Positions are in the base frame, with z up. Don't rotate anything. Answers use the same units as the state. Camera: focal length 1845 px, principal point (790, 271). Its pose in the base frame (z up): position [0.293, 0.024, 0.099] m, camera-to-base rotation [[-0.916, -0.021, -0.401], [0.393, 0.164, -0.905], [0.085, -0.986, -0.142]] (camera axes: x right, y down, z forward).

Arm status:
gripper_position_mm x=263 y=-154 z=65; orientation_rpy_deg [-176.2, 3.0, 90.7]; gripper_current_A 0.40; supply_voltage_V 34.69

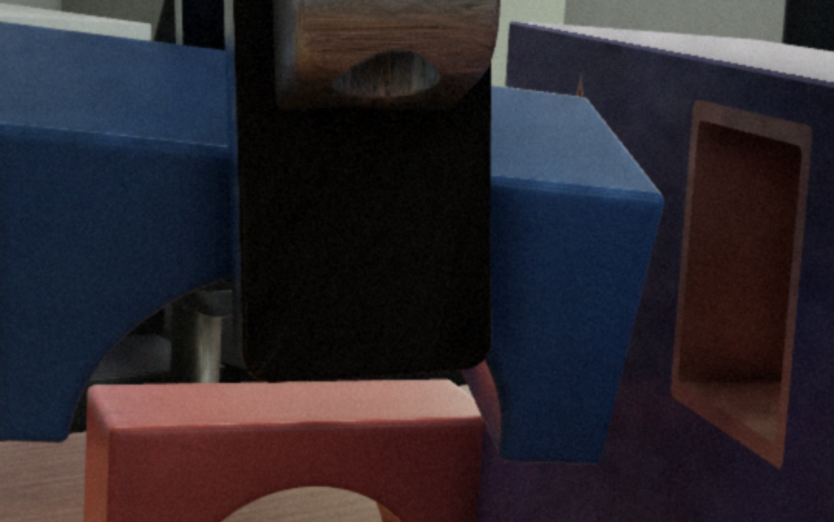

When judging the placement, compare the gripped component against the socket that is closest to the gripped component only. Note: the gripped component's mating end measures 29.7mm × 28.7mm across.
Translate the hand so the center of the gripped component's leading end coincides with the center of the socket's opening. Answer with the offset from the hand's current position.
x=-16 y=0 z=1
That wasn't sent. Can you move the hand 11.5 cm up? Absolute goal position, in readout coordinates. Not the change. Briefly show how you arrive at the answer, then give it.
Now at x=263 y=-154 z=65
Move by x=0 y=0 z=115
x: 263 + 0 = 263
y: -154 + 0 = -154
z: 65 + 115 = 180
=> x=263 y=-154 z=180
